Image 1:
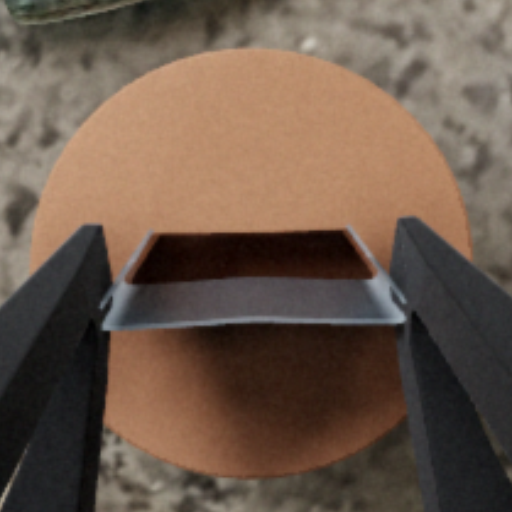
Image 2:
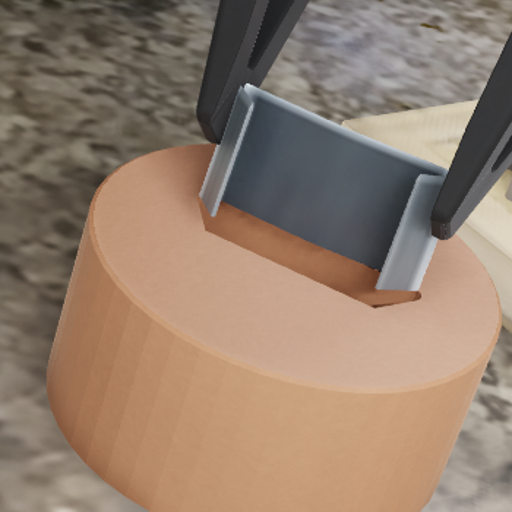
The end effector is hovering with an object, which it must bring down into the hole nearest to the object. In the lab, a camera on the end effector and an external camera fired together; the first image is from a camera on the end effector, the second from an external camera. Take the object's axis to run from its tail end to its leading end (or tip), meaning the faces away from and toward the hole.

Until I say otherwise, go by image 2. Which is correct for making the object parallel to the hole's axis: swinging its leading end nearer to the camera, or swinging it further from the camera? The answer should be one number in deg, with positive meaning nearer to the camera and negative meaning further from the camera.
-12
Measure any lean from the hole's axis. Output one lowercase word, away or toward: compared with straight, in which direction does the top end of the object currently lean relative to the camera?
away
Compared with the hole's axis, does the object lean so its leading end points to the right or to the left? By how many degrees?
Left, 2°
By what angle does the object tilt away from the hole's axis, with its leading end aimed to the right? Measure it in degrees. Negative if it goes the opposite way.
-2
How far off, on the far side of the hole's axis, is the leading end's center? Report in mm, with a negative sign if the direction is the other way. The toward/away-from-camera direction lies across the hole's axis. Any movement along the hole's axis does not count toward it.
-1.7
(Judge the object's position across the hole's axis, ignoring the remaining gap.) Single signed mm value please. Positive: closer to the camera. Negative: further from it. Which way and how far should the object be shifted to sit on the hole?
-1.7
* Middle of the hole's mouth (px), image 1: (251, 267)
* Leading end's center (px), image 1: (250, 258)
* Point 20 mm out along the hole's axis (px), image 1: (249, 274)
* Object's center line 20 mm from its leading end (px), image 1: (251, 290)
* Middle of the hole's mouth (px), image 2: (301, 255)
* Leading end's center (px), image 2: (302, 245)
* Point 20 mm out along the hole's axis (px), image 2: (331, 168)
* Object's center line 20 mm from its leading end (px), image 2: (337, 151)
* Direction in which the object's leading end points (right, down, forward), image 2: [-0.35, 0.90, 0.25]
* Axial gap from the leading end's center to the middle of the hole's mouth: 3.1 mm
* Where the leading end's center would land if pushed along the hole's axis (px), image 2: (298, 259)
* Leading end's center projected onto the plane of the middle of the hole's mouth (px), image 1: (250, 257)
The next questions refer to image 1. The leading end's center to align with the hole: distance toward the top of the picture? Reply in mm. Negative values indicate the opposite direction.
-1.8
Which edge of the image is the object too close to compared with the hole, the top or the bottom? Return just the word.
top
